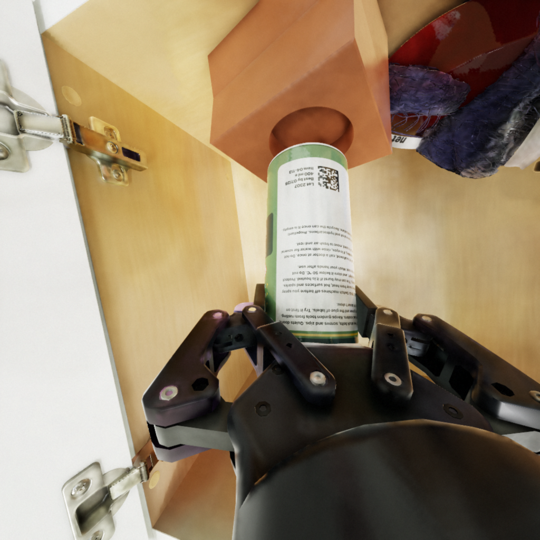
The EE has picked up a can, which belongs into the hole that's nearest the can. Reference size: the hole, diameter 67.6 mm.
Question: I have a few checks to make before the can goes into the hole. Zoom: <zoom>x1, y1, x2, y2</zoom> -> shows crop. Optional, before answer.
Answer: <zoom>140, 60, 470, 390</zoom>
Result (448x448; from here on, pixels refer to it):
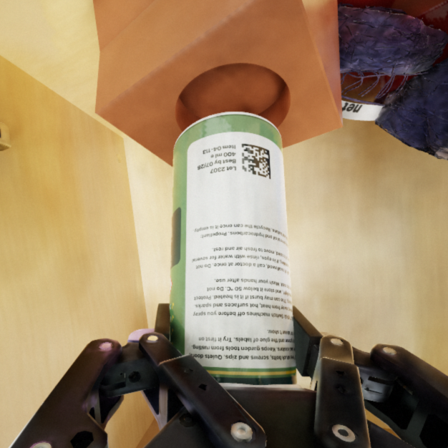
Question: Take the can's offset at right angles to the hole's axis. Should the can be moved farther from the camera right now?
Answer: No
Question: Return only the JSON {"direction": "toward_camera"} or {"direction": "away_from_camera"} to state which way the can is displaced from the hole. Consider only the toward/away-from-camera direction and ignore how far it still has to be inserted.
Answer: {"direction": "away_from_camera"}
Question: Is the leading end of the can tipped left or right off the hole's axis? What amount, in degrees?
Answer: Left, 1°
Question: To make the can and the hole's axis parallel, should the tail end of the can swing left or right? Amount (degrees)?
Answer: Left, 1°
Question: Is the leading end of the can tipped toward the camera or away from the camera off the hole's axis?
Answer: Away
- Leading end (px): (225, 151)
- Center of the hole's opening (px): (230, 113)
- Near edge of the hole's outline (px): (231, 63)
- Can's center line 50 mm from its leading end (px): (227, 227)
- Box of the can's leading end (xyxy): [174, 109, 281, 180]
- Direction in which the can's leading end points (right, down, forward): [0.02, -0.98, 0.20]
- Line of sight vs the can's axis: 54°
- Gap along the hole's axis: 20.9 mm
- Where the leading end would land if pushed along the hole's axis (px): (226, 120)
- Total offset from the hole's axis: 5.8 mm
